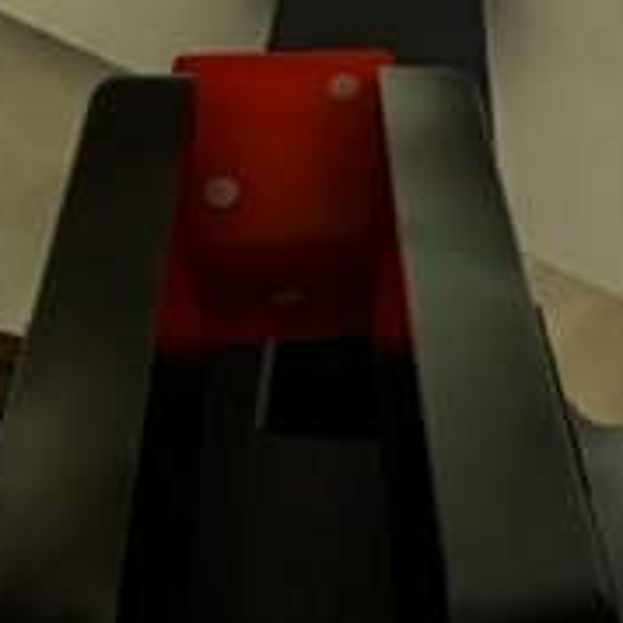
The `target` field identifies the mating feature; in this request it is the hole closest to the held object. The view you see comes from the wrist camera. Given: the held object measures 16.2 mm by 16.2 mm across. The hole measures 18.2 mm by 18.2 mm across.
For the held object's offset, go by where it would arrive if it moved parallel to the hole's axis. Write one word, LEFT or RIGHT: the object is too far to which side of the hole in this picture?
LEFT
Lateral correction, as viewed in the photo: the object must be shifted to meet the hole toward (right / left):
Right
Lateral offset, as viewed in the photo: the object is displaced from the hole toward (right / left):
Left
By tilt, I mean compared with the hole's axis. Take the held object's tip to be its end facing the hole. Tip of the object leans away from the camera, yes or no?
Yes
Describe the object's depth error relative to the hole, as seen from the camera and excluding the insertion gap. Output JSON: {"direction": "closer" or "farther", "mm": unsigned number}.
{"direction": "closer", "mm": 3.7}
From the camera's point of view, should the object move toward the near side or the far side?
Toward the far side.
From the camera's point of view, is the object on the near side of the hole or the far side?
The near side.
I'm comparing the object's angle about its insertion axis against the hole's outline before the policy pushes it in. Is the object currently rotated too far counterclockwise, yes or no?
Yes.
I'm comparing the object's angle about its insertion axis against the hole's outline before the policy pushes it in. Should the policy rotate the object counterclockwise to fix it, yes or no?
No.
